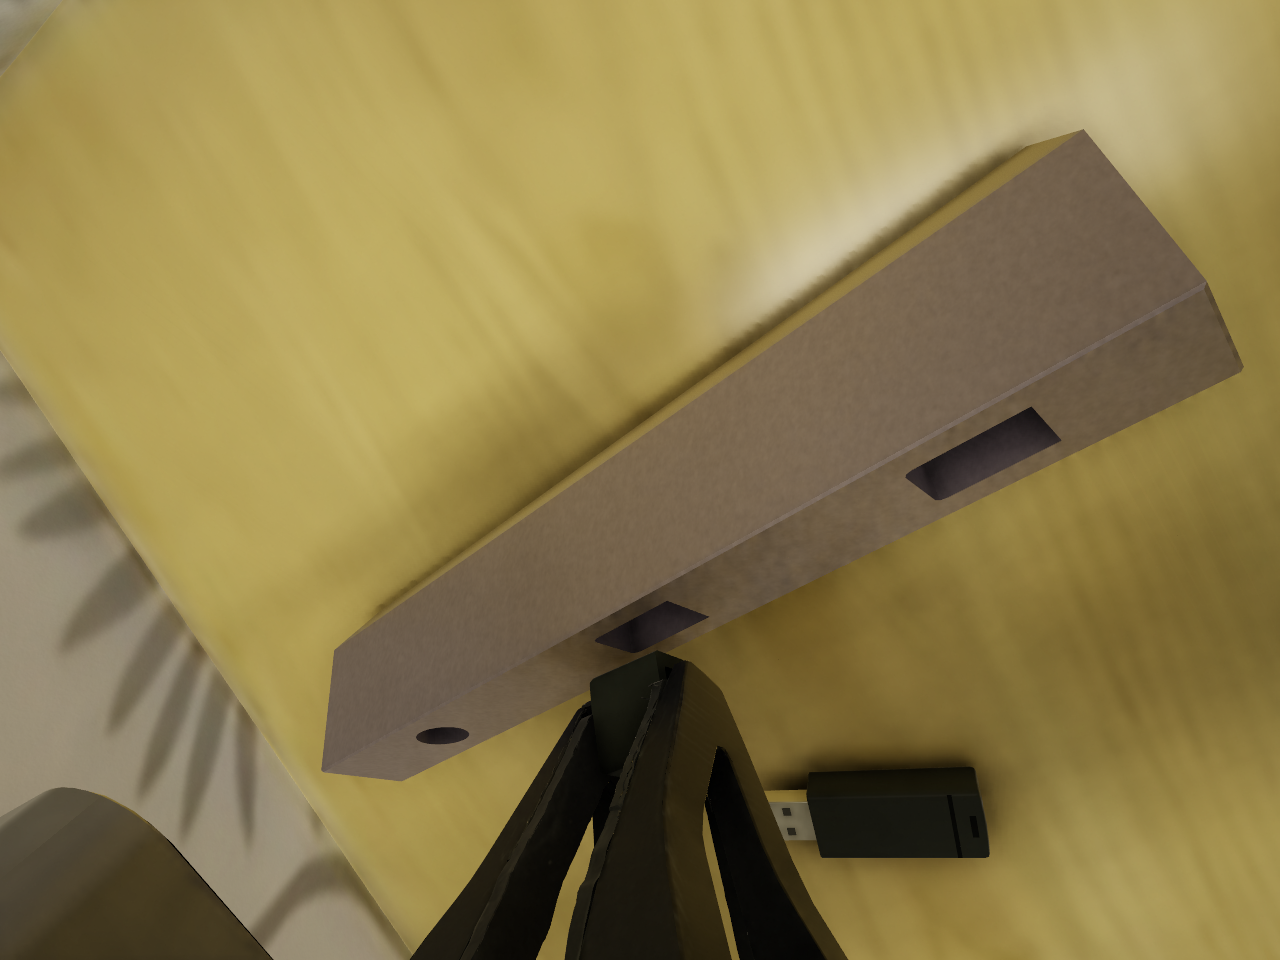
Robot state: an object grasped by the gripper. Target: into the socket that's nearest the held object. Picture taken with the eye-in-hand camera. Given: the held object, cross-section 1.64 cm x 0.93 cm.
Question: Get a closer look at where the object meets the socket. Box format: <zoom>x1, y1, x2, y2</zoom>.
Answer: <zoom>510, 560, 750, 800</zoom>
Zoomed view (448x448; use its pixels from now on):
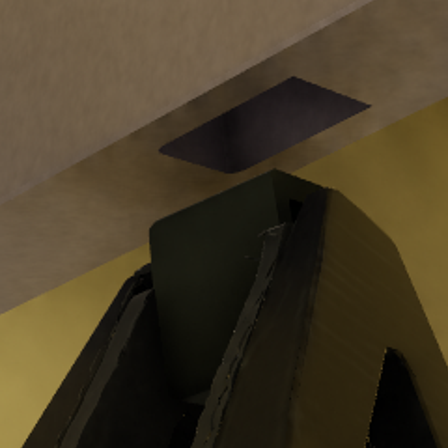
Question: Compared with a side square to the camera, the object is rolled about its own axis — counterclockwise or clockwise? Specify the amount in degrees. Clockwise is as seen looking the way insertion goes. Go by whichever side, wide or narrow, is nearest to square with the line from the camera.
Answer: counterclockwise, 35 deg
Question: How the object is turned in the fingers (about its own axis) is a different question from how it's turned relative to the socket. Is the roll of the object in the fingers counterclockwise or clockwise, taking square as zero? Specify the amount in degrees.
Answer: counterclockwise, 1 deg
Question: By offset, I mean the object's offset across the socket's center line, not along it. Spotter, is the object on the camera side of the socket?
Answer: No
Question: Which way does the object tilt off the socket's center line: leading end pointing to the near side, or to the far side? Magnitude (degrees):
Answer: near side, 1 deg
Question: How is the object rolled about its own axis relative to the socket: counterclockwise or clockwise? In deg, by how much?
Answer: clockwise, 5 deg
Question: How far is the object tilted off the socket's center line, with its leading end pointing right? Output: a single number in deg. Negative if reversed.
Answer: -1
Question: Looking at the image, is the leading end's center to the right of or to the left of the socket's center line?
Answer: left
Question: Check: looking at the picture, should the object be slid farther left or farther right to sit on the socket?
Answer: Farther right
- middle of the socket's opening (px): (261, 128)
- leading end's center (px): (234, 205)
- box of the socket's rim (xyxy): [152, 76, 372, 175]
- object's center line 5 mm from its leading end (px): (241, 253)
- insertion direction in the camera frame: [-0.12, -0.81, 0.57]
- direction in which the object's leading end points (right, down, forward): [-0.15, -0.81, 0.56]
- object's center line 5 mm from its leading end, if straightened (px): (240, 253)
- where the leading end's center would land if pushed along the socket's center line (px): (230, 174)
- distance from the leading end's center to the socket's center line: 10 mm
